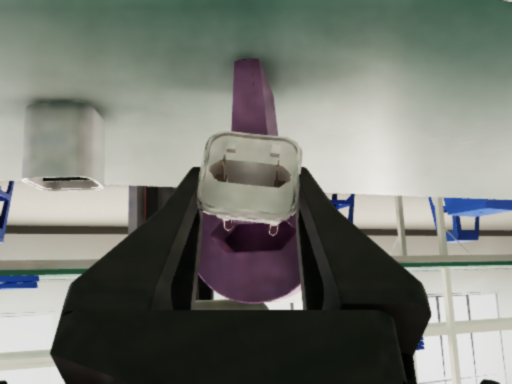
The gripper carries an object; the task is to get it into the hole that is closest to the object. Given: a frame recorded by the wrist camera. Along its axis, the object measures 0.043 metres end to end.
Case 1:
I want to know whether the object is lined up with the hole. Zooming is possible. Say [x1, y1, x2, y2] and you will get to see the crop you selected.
[150, 130, 310, 290]
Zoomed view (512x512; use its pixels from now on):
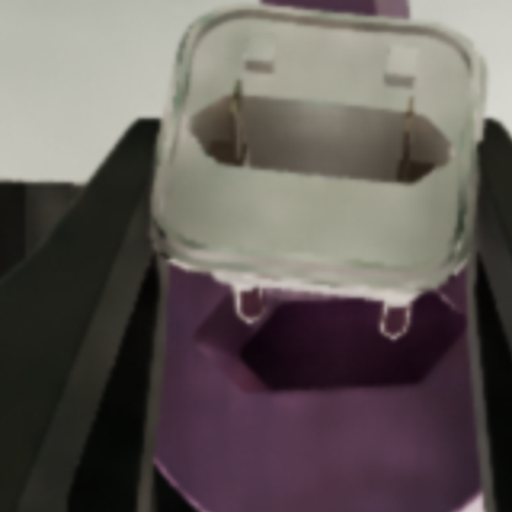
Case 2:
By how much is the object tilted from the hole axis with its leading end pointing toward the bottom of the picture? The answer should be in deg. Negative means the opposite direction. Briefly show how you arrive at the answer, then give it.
Leading end at (321, 321)
30 mm back along its center line: (320, 190)
If it were straight, that would be at (270, 291)
The difference has a component of 103.5 px toward the top of the picture
At about 9.2 px/mm, that's 103.5 / 9.2 = 11.2 mm
Its rear end leans asin(11.2 / 30) = 22° that way, so its leading end points toward the bottom of the picture
Final answer: 22
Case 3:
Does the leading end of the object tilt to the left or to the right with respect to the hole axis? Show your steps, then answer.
Leading end at (321, 321)
30 mm back along its center line: (320, 190)
If it were straight, that would be at (270, 291)
The difference has a component of 44.7 px to the right
At about 9.13 px/mm, that's 44.7 / 9.13 = 4.9 mm
Its rear end leans asin(4.9 / 30) = 9° that way, so its leading end points to the left
Final answer: Left
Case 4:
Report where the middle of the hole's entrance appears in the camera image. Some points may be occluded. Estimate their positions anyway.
(328, 330)
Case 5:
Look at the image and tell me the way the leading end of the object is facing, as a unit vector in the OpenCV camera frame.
[0.00, 0.53, 0.85]
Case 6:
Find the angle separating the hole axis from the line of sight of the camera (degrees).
12°
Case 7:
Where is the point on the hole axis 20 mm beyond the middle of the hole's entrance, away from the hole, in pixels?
(297, 313)
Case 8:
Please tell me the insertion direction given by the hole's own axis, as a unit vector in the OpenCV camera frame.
[0.17, 0.18, 0.97]
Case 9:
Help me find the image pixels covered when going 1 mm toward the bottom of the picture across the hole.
7.9
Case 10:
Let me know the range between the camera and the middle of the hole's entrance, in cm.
21.1 cm
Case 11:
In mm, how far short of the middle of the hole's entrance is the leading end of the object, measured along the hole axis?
Unclear from nearly end-on: about 0 to 8 mm. A side view would help.
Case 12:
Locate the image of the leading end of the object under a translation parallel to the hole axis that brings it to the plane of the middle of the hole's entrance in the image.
(328, 325)
